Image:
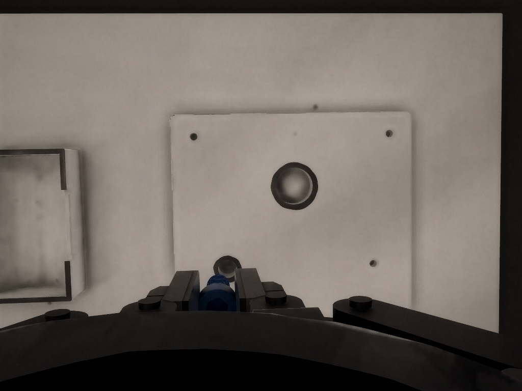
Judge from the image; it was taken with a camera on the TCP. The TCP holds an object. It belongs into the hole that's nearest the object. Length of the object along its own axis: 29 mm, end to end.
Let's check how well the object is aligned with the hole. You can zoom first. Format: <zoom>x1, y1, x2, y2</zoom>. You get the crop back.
<zoom>160, 220, 270, 330</zoom>
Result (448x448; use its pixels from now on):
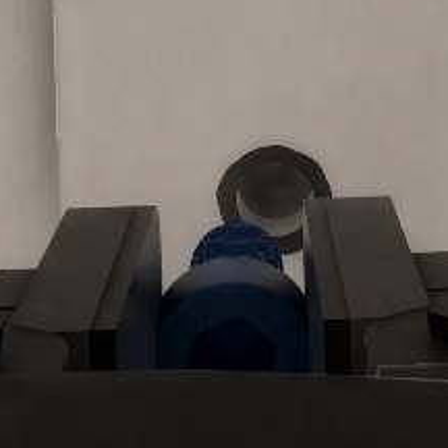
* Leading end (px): (237, 267)
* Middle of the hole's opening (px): (275, 200)
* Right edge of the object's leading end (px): (284, 266)
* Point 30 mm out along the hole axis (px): (273, 265)
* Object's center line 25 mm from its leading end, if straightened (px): (229, 349)
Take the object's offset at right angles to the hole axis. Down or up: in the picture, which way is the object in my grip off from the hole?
up
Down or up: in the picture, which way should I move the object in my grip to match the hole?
down
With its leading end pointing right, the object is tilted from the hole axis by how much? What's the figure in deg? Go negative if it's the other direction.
-1
